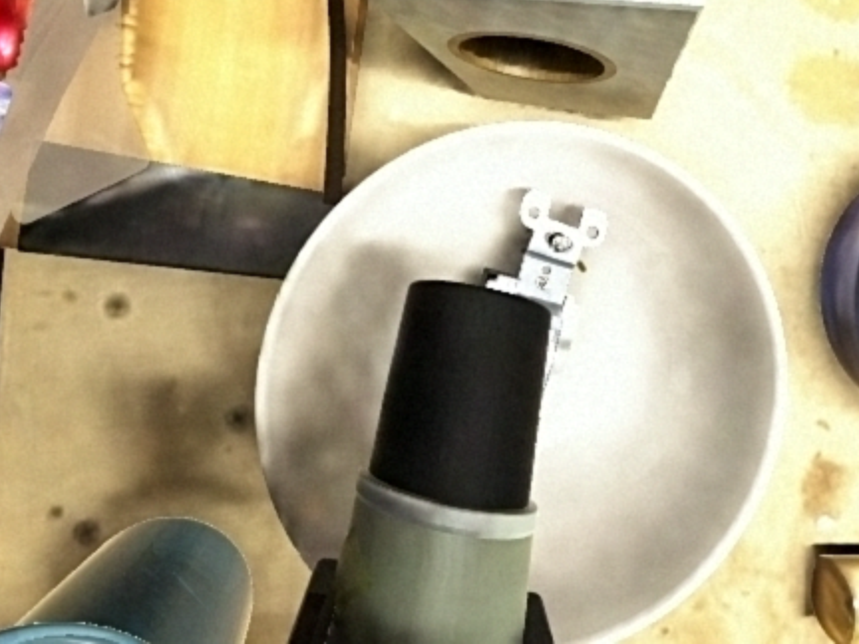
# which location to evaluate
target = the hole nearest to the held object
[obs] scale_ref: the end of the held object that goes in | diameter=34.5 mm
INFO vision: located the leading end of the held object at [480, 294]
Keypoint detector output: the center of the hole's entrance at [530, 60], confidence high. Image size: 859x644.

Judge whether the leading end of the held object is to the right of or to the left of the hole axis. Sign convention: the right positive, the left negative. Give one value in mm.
-2

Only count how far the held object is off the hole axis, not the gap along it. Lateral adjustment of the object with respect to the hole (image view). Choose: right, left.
Right

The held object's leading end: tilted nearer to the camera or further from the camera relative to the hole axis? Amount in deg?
18° further

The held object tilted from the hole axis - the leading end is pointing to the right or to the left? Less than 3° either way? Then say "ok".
ok
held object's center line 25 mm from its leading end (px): [460, 409]
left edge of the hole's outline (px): [456, 49]
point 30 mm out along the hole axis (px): [509, 184]

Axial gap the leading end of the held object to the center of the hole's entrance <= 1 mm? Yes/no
no
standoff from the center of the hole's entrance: 56 mm
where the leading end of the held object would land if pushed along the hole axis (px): [520, 59]
